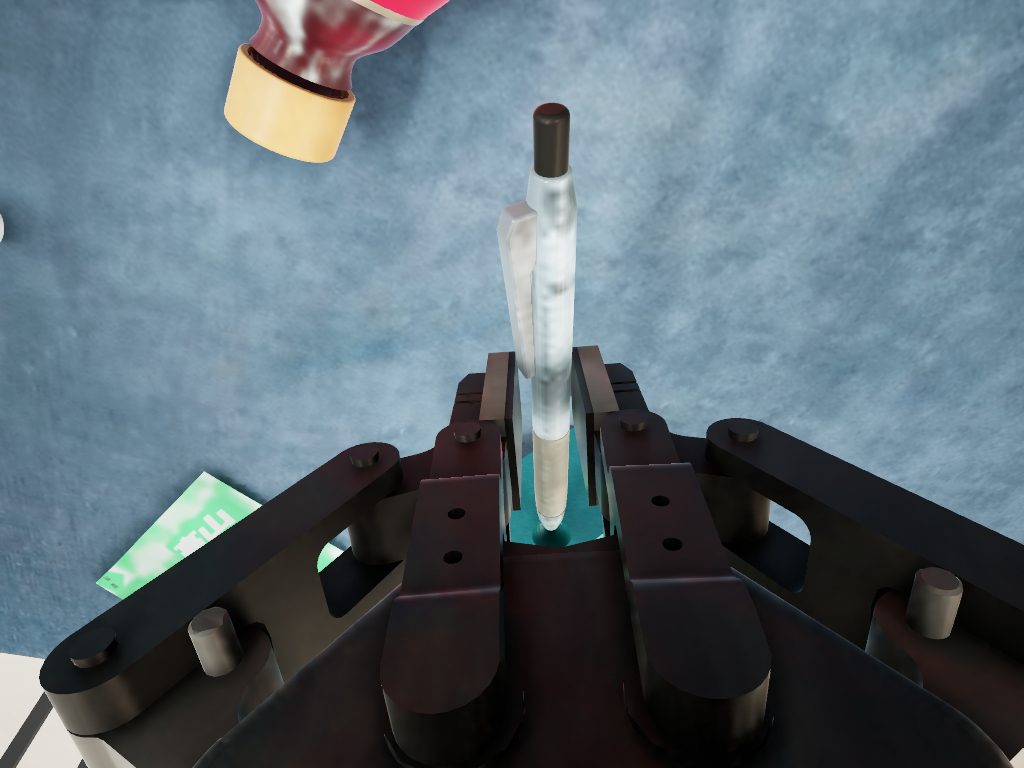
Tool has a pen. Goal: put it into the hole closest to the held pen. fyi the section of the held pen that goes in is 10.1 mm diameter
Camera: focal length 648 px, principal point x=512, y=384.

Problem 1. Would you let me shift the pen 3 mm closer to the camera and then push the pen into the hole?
No. Tilt the pen's tail end 17 deg farther from the camera, pivoting on its leading end. Then make that move, and slide it straight in.
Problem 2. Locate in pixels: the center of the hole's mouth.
x=551, y=534
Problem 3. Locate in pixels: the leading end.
x=550, y=524
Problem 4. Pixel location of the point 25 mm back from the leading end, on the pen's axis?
x=550, y=485
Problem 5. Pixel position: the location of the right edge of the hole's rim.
x=571, y=533
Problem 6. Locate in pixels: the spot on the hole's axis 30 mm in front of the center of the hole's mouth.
x=547, y=465
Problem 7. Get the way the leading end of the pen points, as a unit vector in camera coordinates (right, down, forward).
[0.04, 0.65, 0.76]
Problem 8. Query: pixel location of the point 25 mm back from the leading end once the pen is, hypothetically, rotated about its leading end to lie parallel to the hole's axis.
x=547, y=467
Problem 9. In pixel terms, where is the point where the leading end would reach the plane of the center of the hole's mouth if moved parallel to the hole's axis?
x=551, y=528
